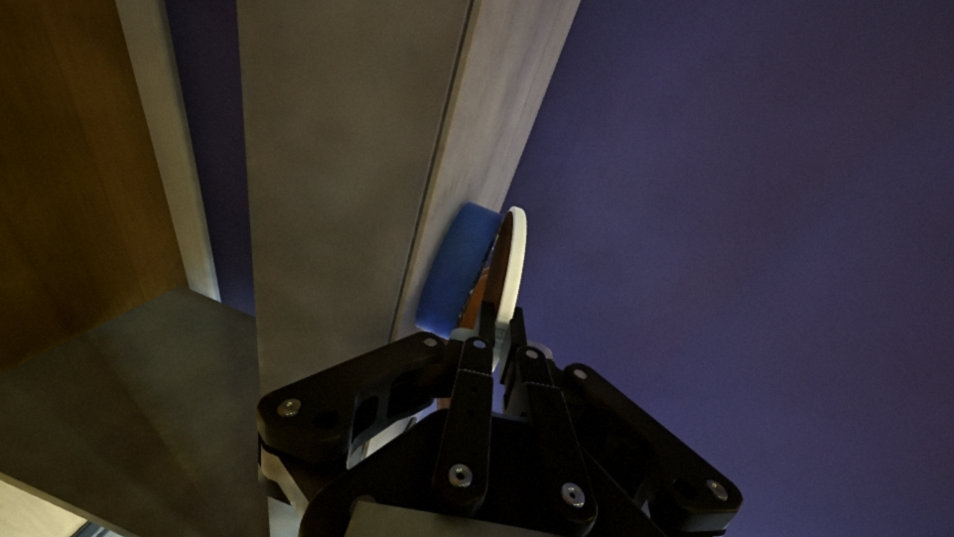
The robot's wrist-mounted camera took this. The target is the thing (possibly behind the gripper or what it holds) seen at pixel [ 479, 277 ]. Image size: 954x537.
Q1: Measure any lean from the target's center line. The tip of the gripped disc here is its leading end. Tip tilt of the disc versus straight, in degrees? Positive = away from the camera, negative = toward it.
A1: -5°
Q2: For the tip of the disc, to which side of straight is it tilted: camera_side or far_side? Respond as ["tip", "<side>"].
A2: ["tip", "camera_side"]
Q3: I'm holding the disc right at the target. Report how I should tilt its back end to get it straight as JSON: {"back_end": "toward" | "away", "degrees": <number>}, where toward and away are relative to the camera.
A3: {"back_end": "toward", "degrees": 5}
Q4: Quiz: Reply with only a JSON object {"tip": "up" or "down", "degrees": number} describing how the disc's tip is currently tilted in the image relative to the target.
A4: {"tip": "down", "degrees": 10}
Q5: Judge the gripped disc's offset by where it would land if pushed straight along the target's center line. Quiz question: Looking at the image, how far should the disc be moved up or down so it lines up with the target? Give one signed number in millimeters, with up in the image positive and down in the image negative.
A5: +4 mm
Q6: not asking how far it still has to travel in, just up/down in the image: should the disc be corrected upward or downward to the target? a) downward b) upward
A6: b
